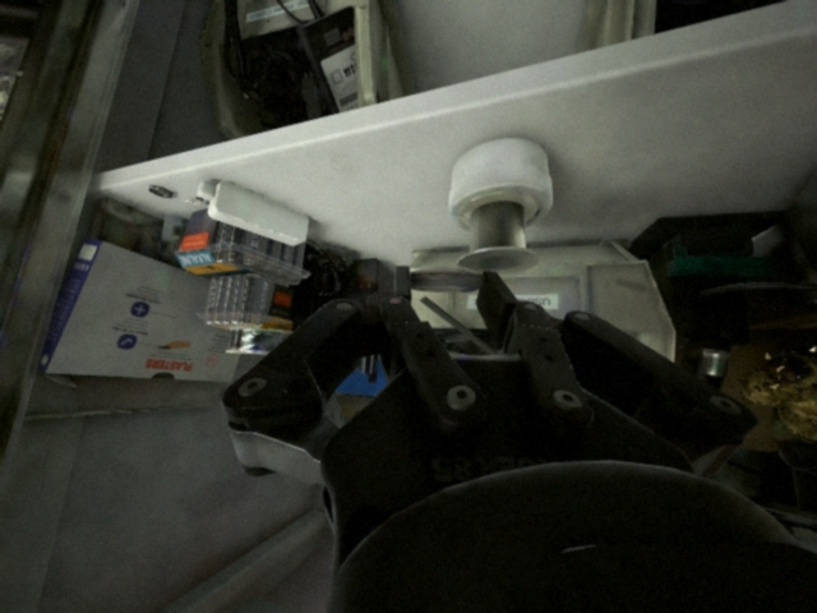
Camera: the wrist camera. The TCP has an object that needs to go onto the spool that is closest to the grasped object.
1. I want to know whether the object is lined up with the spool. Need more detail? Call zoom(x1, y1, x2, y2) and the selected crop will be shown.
zoom(280, 200, 580, 500)
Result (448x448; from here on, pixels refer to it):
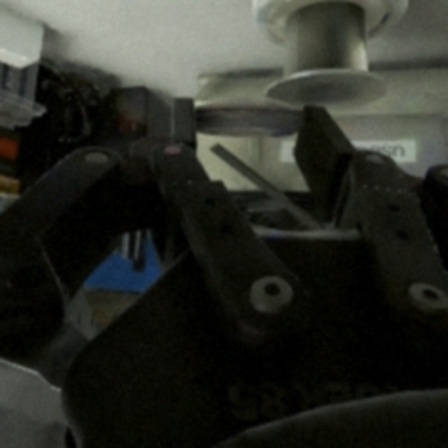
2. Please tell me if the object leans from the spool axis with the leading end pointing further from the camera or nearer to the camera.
Nearer
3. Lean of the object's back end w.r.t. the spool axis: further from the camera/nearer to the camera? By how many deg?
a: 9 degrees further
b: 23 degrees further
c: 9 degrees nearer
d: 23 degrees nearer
a
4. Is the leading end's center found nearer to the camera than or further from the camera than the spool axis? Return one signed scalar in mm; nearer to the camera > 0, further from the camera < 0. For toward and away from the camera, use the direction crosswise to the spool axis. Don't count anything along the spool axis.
8.4
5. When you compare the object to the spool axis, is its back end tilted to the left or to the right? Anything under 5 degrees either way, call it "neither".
neither
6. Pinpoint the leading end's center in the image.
(246, 102)
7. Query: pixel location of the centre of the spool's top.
(324, 95)
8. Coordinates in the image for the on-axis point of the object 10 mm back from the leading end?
(245, 129)
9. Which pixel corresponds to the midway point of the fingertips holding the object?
(245, 125)
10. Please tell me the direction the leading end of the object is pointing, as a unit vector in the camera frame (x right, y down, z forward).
[0.03, -1.00, 0.04]
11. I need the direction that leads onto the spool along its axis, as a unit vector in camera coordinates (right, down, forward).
[0.06, -0.98, 0.19]
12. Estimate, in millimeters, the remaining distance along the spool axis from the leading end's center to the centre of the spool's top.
5.6 mm
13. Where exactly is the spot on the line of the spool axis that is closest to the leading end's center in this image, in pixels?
(324, 109)
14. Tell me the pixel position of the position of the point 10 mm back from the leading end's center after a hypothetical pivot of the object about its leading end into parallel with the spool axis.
(245, 129)
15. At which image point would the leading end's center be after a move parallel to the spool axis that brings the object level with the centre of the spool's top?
(247, 88)
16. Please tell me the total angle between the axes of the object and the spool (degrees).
9 degrees
